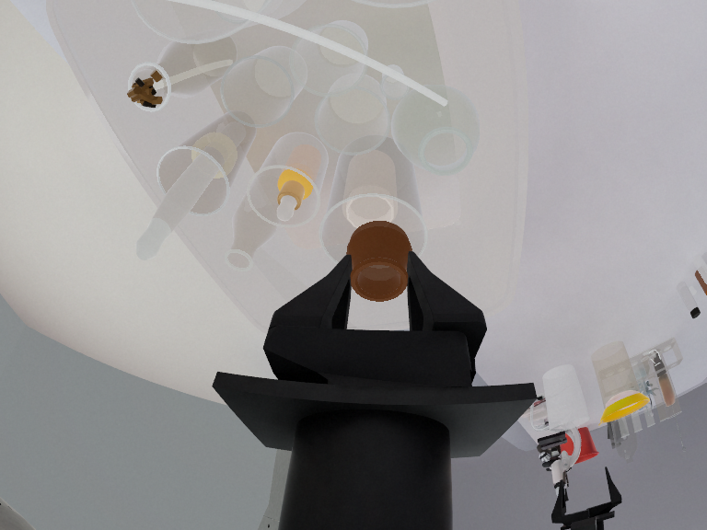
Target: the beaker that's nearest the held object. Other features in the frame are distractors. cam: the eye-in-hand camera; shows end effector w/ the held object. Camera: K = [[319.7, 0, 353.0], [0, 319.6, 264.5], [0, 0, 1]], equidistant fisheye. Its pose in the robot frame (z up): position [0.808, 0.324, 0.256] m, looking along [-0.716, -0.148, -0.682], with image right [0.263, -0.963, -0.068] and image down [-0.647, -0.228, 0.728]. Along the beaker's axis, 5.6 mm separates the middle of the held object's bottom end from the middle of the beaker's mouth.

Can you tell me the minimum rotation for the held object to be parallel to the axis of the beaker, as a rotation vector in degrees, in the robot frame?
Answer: [1, -6, 0]
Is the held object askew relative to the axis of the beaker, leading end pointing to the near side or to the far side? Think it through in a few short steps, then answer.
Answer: If it were straight, the held object would be seen about 43° from end-on
It's seen about 38° from end-on
Its rear end leans 43 - 38 = 5° to the near side, so its leading end points to the far side
Answer: far side
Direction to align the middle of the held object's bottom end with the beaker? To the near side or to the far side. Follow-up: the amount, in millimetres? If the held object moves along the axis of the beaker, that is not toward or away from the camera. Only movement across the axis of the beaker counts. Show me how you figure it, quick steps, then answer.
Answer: Leading end at [379, 245], beaker at [373, 240]
Gap along the axis ≈ 5.6 mm
Pushed straight in, it lands at [379, 239]
Its miss has a component of 0.3 px to the near side
Scale that way ≈ 1.13 px/mm
Offset = 0.3 / 1.13 = 0.3 mm
Answer: far side, 0.3 mm
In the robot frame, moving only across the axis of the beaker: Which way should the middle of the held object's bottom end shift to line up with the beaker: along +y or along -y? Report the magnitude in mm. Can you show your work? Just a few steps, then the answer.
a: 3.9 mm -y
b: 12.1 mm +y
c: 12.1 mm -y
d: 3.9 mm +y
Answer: Move right ≈ -4.1 mm, along [0.29, -0.96, 0.00]
Move to the far side ≈ 0.2 mm, along [-0.96, -0.29, 0.00]
y: -4.1 × -0.96 + 0.2 × -0.29 = 3.9 mm
Answer: d
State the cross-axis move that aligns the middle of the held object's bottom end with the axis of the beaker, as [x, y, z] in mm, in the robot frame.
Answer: [-1.4, 3.8, 0.0]
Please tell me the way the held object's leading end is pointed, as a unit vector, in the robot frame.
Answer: [-0.10, -0.02, -1.00]
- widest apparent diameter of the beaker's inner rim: 104 px
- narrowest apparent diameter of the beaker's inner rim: 77 px
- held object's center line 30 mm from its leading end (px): [379, 278]
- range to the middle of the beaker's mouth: 20.9 cm
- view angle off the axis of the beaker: 42 degrees
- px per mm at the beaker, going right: 1.5
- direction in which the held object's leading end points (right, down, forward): [0.07, -0.66, 0.75]
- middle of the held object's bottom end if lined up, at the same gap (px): [373, 246]
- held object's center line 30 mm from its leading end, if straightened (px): [378, 281]
